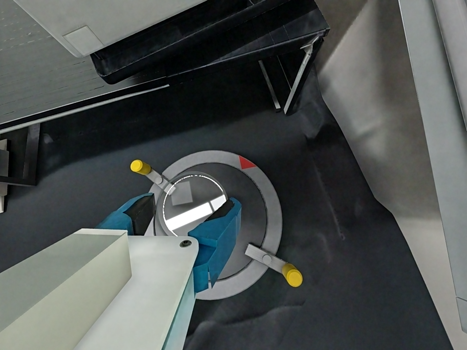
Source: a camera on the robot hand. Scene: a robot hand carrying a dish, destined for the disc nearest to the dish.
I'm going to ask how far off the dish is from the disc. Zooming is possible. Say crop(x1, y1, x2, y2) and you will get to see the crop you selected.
crop(80, 70, 330, 320)
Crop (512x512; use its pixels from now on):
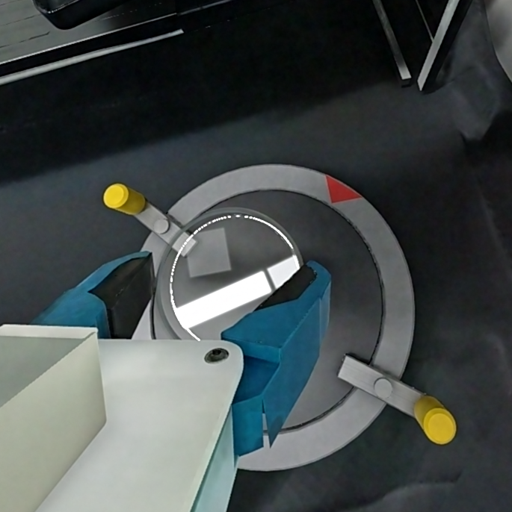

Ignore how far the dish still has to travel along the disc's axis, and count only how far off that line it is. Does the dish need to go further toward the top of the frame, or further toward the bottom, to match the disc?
Further toward the bottom

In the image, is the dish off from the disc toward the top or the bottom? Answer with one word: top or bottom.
top

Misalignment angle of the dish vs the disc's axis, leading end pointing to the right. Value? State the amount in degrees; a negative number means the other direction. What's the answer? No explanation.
1

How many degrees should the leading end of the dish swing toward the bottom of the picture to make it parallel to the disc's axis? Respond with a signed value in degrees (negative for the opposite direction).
5
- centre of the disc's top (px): (265, 299)
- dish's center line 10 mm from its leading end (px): (229, 282)
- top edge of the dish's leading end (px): (236, 214)
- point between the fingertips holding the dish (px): (235, 271)
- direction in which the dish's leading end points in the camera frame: [0.08, 0.14, 0.99]

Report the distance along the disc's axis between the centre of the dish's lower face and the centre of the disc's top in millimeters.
Can't tell exactly from nearly end-on: probably 22 to 46 mm. A side view would settle it.
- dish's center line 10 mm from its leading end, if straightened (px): (229, 281)
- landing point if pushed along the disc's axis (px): (246, 282)
